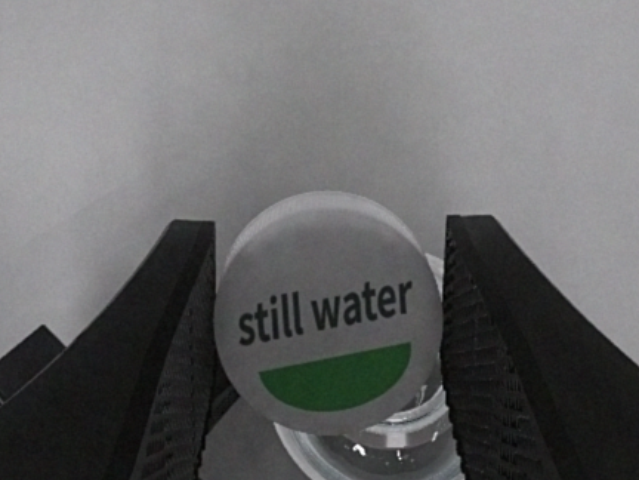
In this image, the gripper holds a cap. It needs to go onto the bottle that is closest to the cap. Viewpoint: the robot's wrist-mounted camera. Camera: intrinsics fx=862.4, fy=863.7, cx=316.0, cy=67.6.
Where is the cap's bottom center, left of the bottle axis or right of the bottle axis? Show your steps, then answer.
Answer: Bottom at (326, 297), bottle at (388, 339)
Gap along the axis ≈ 15.2 mm
Pushed straight on, it lands at (332, 310)
Its miss has a component of 55.5 px left
Scale that way ≈ 6.21 px/mm
Offset = 55.5 / 6.21 = 8.9 mm
Answer: left
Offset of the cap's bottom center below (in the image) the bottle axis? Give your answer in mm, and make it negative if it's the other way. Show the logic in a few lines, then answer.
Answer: Bottom at (326, 297), bottle at (388, 339)
Gap along the axis ≈ 15.2 mm
Pushed straight on, it lands at (332, 310)
Its miss has a component of 29.3 px up in the image
Scale that way ≈ 6.44 px/mm
Offset = 29.3 / 6.44 = 4.5 mm
Answer: -4.5
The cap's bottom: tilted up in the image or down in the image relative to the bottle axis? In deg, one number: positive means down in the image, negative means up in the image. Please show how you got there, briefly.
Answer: Bottom at (326, 297)
10 mm back along its center line: (328, 319)
If it were straight, that would be at (321, 286)
The difference has a component of 32.9 px down in the image
At about 7.6 px/mm, that's 32.9 / 7.6 = 4.3 mm
Its top leans asin(4.3 / 10) = 25° that way, so its bottom points up in the image
Answer: -25
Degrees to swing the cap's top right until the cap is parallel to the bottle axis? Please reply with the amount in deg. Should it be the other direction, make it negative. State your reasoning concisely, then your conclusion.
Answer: Bottom at (326, 297)
10 mm back along its center line: (328, 319)
If it were straight, that would be at (321, 286)
The difference has a component of 6.1 px right
At about 7.38 px/mm, that's 6.1 / 7.38 = 0.8 mm
Its top leans asin(0.8 / 10) = 5° that way, so its bottom points left
Answer: -5
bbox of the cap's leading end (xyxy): [219, 190, 433, 402]
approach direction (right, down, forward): [0.07, 0.39, 0.92]
